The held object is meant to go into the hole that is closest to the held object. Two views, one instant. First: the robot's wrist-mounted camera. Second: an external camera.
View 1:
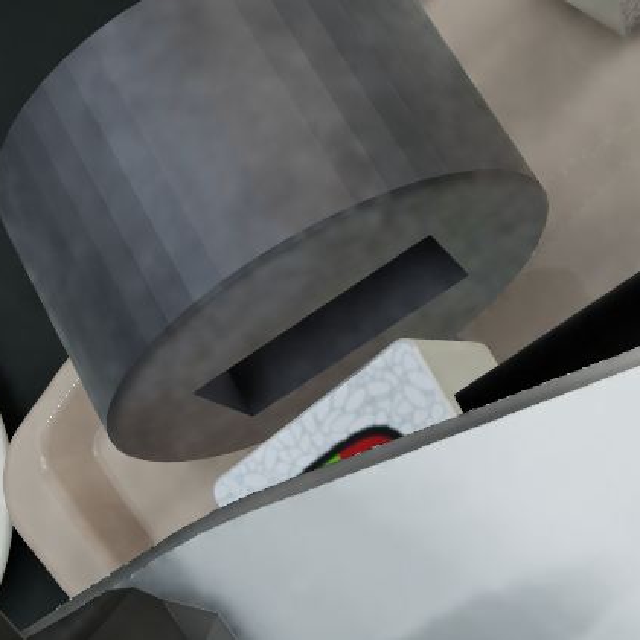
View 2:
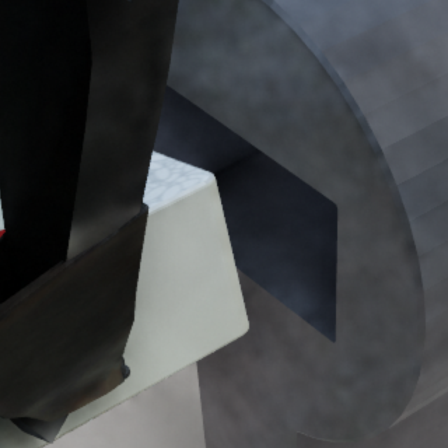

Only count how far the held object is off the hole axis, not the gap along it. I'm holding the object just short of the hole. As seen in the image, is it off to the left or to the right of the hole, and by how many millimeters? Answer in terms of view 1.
To the left, 4.3 mm
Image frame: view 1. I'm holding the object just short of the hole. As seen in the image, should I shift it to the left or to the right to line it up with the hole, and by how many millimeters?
To the right, 4.3 mm
